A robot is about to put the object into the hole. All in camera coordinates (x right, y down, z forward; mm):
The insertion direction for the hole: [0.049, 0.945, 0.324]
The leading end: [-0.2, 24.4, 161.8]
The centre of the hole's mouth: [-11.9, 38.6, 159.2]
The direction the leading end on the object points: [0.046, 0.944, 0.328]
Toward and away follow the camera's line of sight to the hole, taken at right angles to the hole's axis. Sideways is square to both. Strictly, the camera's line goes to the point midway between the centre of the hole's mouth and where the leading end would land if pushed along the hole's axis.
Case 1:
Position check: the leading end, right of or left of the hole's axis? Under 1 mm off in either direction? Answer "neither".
Right

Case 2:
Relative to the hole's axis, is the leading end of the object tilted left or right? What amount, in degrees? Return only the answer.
0 degrees

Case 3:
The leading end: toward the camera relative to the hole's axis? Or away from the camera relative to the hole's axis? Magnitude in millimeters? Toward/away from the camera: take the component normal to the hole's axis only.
Away, 6.2 mm

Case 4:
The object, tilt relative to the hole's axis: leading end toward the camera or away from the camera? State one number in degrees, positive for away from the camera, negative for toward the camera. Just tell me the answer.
0
